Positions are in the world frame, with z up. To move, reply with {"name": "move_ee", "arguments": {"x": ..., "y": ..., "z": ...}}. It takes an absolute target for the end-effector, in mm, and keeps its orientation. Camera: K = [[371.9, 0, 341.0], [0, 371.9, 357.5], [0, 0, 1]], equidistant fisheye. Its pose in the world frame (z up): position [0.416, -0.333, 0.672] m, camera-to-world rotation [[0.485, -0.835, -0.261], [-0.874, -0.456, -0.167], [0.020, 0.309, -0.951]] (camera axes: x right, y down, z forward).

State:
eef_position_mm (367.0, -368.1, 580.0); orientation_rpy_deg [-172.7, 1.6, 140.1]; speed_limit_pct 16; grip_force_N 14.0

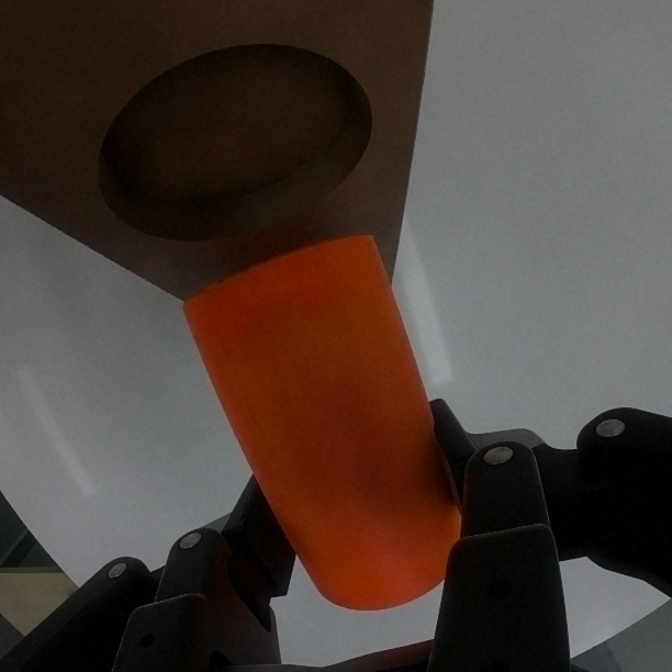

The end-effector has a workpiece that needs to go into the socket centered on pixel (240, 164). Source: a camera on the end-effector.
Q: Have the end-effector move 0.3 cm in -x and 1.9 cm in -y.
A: {"name": "move_ee", "arguments": {"x": 364.0, "y": -387.1, "z": 580.0}}
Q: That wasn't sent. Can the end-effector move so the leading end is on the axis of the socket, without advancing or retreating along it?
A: {"name": "move_ee", "arguments": {"x": 378.1, "y": -362.0, "z": 605.0}}
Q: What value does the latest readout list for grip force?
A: 14.0 N
